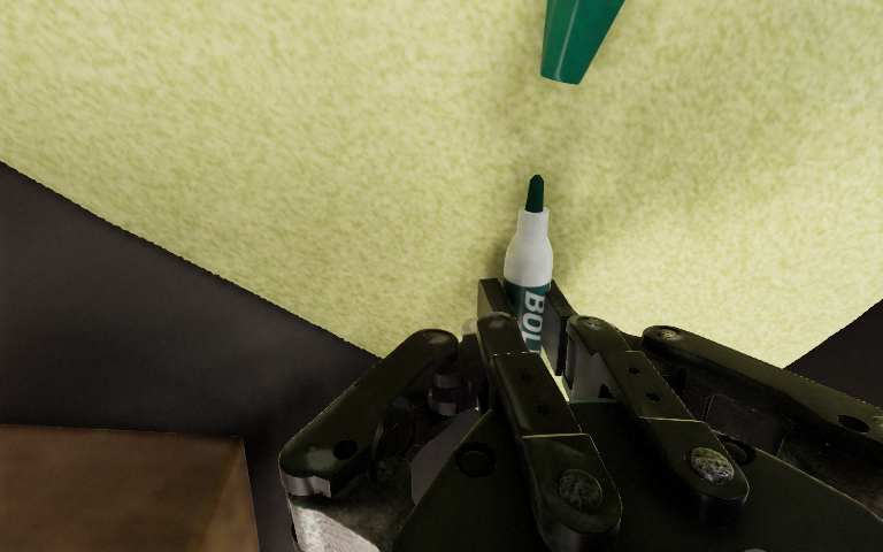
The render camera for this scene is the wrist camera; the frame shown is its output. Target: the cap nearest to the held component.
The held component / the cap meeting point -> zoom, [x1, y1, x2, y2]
[370, 10, 660, 300]
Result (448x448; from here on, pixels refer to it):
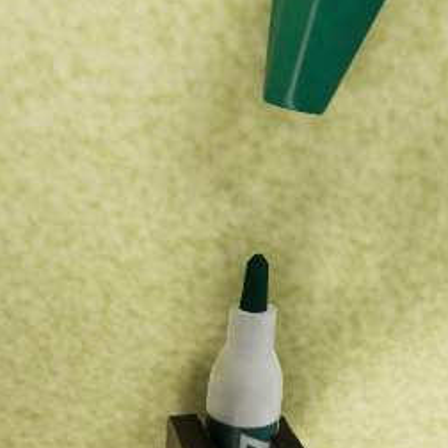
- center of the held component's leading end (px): [258, 254]
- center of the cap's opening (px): [292, 107]
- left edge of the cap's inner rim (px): [264, 100]
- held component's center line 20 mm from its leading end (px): [249, 341]
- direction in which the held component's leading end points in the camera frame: [0.00, -0.88, -0.47]
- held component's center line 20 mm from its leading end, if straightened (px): [232, 338]
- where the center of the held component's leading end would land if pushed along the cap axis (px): [303, 110]

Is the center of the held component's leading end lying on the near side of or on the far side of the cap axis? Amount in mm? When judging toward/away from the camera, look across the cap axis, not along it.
Hard to tell from this view: somewhere between 13.0 mm to the near side and 3.0 mm to the far side. I'd look again from closer, or from another side.

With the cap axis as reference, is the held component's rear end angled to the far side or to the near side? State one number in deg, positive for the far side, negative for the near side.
-1

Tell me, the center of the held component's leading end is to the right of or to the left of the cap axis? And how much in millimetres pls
right, 2.2 mm

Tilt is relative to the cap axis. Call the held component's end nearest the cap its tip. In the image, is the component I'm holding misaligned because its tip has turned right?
No
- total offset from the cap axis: 3.0 mm
